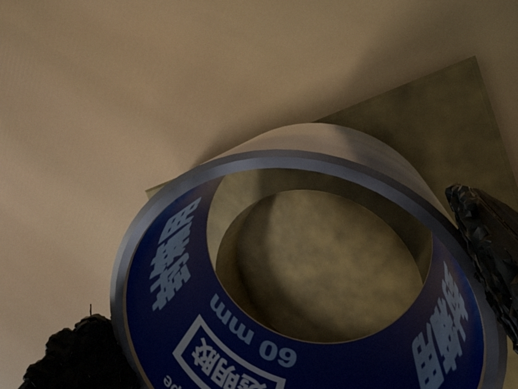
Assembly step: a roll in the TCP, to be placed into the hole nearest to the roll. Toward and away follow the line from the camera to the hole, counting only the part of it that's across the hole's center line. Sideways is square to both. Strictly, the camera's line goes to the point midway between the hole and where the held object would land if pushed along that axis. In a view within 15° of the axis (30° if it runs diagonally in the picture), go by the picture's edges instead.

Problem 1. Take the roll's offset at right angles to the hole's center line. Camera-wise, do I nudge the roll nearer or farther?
farther

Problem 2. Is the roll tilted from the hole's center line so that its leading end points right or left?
left

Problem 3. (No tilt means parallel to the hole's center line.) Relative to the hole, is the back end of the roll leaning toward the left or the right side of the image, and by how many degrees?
Toward the right side, 8 degrees
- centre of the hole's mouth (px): (309, 293)
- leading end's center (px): (311, 246)
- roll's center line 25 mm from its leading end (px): (301, 281)
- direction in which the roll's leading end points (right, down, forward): [0.24, -0.27, 0.93]
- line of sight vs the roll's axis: 24°
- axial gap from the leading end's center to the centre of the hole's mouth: 14 mm
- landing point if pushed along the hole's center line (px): (320, 232)
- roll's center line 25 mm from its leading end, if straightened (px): (289, 277)
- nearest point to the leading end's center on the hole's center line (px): (299, 311)
